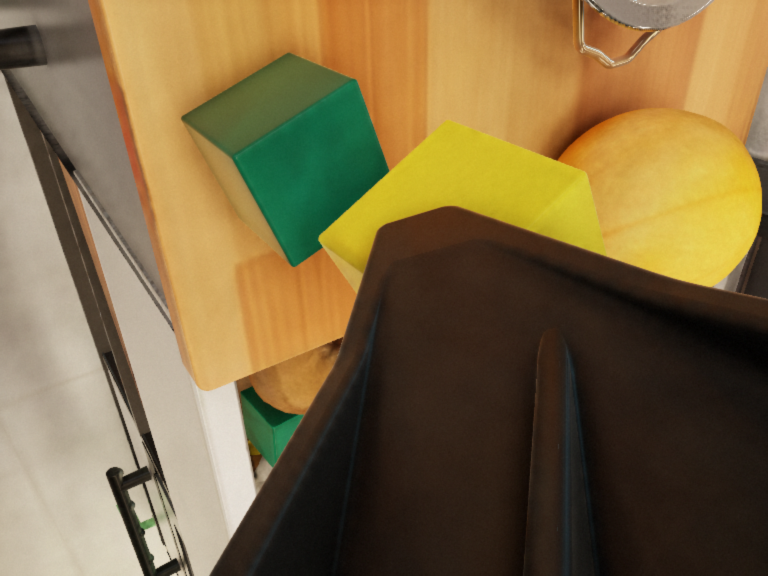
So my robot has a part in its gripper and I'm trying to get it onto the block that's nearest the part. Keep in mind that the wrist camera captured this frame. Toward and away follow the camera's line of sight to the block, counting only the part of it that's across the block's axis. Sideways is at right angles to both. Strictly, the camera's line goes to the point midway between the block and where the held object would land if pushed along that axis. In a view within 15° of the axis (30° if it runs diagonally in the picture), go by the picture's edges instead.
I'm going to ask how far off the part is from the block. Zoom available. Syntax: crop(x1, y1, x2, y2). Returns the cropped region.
crop(130, 10, 540, 420)
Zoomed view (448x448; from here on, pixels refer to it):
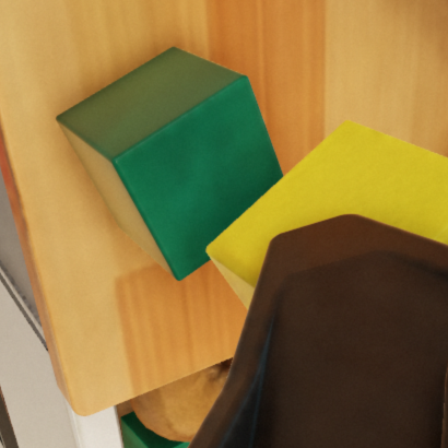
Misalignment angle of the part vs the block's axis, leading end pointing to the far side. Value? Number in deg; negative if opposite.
-1
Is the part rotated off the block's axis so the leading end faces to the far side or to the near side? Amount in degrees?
near side, 1 deg
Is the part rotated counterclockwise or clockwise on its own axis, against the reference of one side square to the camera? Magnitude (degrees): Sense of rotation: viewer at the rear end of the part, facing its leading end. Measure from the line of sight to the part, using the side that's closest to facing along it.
clockwise, 22 deg
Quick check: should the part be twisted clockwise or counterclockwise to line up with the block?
clockwise
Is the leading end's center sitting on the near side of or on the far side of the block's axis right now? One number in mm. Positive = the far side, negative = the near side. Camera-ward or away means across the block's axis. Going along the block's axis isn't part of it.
3
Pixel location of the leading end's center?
(312, 246)
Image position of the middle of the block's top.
(212, 183)
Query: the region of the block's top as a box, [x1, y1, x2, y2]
[111, 73, 295, 284]
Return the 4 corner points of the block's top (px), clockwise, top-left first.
(111, 159), (250, 73), (295, 203), (178, 284)
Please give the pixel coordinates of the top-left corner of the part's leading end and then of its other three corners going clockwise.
(201, 248), (346, 116), (400, 245), (282, 360)
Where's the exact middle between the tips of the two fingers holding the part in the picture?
(358, 304)
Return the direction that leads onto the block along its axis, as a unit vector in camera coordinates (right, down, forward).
[-0.56, -0.44, 0.71]
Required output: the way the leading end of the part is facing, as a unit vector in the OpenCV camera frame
[-0.58, -0.43, 0.69]
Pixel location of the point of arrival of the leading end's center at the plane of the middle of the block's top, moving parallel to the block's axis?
(224, 190)
